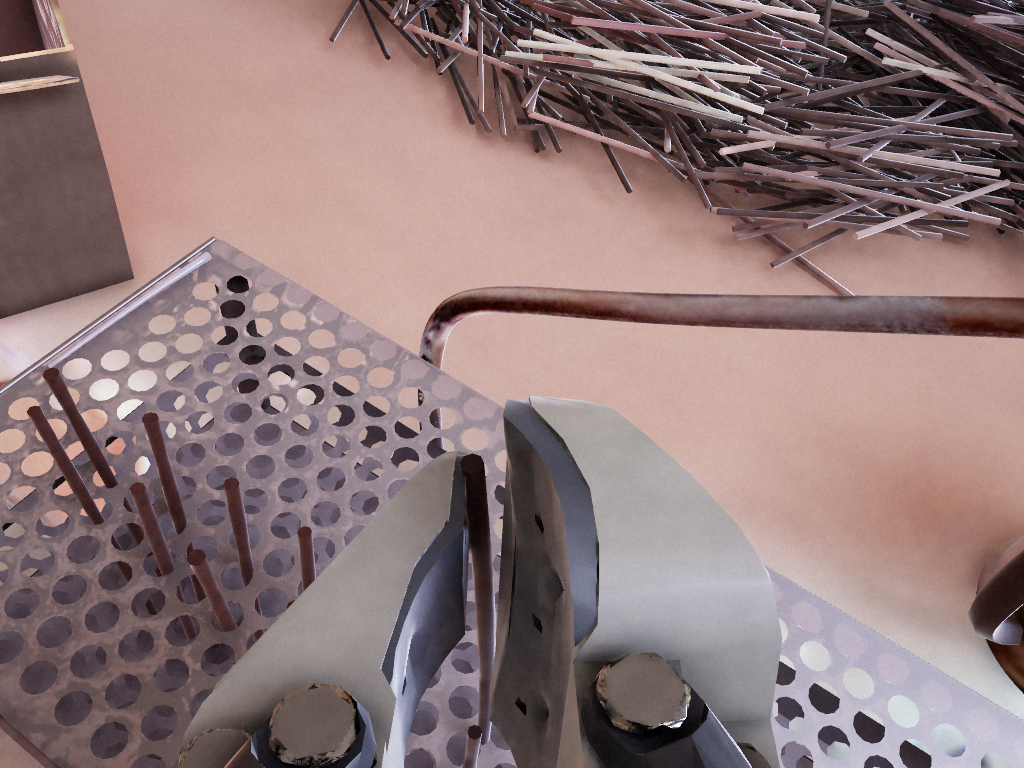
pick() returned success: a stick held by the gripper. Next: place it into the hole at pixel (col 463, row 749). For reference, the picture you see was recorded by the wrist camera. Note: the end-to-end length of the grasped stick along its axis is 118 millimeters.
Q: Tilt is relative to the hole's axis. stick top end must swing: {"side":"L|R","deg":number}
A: {"side":"R","deg":4.9}
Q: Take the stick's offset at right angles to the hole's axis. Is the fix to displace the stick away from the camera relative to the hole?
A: No
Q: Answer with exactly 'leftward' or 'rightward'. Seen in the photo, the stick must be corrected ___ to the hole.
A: leftward
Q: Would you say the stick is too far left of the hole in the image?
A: No
